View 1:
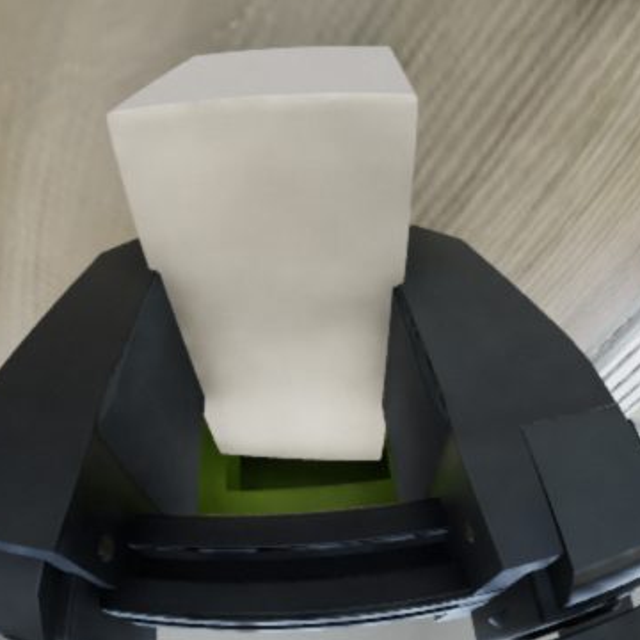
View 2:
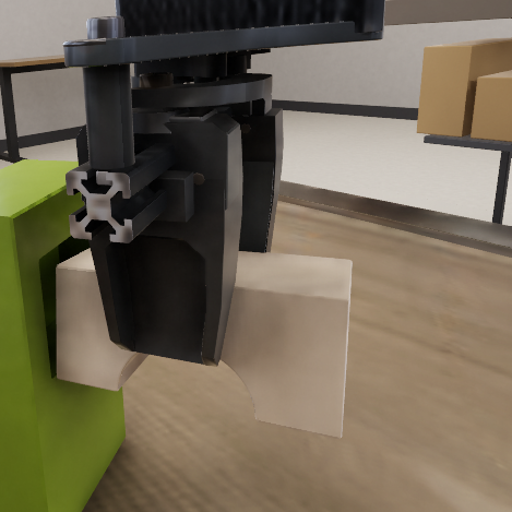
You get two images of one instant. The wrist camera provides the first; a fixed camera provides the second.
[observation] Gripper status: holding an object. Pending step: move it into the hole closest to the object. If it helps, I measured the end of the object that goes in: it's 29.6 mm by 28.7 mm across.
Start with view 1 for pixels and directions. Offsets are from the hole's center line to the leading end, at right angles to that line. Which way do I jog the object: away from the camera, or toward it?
toward
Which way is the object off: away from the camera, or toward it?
away
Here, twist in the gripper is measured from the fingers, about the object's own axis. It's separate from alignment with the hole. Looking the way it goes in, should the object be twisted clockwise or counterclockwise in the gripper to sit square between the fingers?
It should be twisted counterclockwise in the gripper.
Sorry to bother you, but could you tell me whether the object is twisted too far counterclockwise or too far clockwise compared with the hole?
Clockwise
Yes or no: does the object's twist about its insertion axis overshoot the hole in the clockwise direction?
Yes
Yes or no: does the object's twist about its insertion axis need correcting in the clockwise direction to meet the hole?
No
